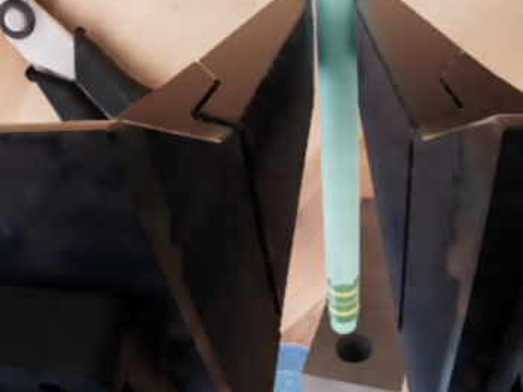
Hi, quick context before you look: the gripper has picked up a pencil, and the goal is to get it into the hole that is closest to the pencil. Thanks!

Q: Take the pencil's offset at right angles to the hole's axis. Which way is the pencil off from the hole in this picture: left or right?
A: left
